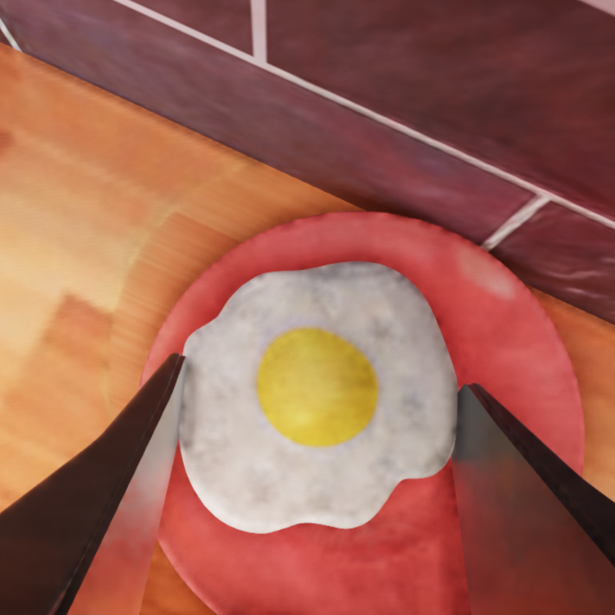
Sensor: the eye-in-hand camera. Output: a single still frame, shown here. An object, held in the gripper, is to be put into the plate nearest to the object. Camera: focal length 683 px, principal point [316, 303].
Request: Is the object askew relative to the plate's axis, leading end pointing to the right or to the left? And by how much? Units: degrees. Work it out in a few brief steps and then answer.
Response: Leading end at [315, 391]
10 mm back along its center line: [321, 384]
If it were straight, that would be at [319, 388]
The difference has a component of 2.7 px to the right
At about 5.28 px/mm, that's 2.7 / 5.28 = 0.5 mm
Its tail end leans asin(0.5 / 10) = 3° that way, so its leading end points to the left
Answer: Left, 3°

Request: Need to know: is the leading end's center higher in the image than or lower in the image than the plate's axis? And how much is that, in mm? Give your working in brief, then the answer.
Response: Leading end at [315, 391], plate at [368, 427]
Gap along the axis ≈ 7.6 mm
Pushed straight in, it lands at [313, 393]
Its miss has a component of 34.0 px toward the top of the picture
Scale that way ≈ 4.74 px/mm
Offset = 34.0 / 4.74 = 7.2 mm
Answer: Higher, 7.2 mm

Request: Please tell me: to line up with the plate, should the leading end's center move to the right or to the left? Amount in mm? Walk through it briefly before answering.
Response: Leading end at [315, 391], plate at [368, 427]
Gap along the axis ≈ 7.6 mm
Pushed straight in, it lands at [313, 393]
Its miss has a component of 54.9 px to the left
Scale that way ≈ 4.67 px/mm
Offset = 54.9 / 4.67 = 11.8 mm
Answer: Right, 11.8 mm

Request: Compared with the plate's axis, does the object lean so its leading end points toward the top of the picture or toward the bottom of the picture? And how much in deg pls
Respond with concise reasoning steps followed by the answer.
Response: Leading end at [315, 391]
10 mm back along its center line: [321, 384]
If it were straight, that would be at [319, 388]
The difference has a component of 4.3 px toward the top of the picture
At about 5.32 px/mm, that's 4.3 / 5.32 = 0.8 mm
Its tail end leans asin(0.8 / 10) = 5° that way, so its leading end points toward the bottom of the picture
Answer: Down, 5°
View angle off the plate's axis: 8°
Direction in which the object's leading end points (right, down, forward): [-0.11, 0.26, 0.96]
